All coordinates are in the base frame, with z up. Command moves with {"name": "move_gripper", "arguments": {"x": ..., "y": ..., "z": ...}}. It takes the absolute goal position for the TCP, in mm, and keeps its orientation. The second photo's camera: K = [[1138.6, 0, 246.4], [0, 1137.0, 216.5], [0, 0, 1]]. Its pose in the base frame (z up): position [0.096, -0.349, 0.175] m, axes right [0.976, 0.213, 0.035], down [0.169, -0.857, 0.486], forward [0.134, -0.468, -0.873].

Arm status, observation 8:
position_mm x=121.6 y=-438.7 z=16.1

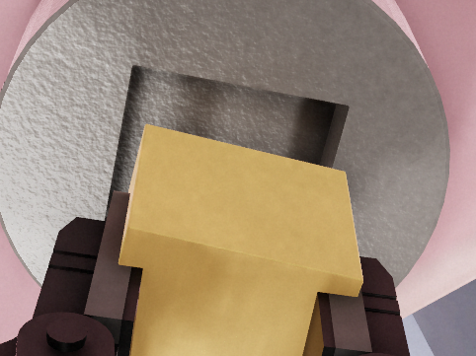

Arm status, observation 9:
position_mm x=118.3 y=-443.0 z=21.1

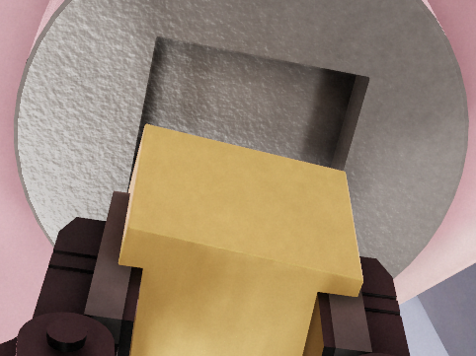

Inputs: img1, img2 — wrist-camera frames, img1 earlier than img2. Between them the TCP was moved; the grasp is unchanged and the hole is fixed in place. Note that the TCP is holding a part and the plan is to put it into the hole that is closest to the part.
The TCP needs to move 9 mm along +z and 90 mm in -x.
{"name": "move_gripper", "arguments": {"x": 28.3, "y": -443.0, "z": 30.1}}
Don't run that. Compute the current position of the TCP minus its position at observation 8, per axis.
x=-3.3 y=-4.3 z=5.0
